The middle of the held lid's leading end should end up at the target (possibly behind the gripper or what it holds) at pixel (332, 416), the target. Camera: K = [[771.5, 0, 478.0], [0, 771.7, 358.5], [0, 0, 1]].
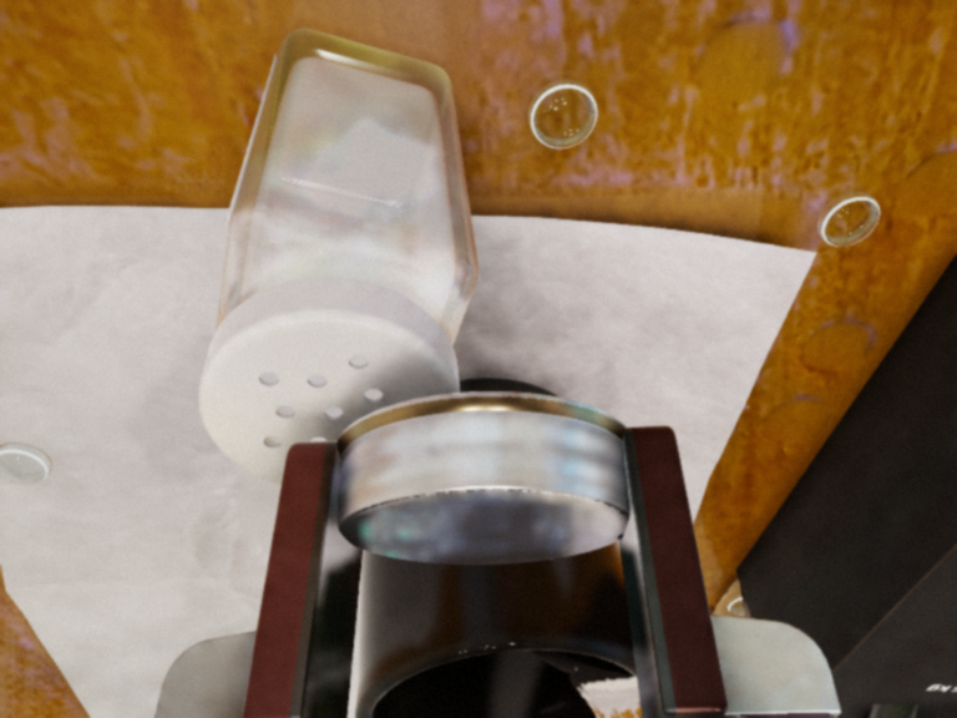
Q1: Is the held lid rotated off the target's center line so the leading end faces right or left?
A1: Right
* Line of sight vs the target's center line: 46 degrees
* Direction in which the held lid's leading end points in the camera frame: [-0.02, -0.89, 0.45]
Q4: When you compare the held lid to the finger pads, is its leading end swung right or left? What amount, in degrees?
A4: 0 degrees
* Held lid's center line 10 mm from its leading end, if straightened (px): (490, 504)
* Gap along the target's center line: 8.8 mm
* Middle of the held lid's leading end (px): (484, 450)
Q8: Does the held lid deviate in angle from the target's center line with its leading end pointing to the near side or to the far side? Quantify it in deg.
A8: 21 degrees to the near side
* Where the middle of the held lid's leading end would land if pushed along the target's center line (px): (479, 408)
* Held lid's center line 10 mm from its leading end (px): (486, 516)
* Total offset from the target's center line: 23.0 mm
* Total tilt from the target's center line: 22 degrees
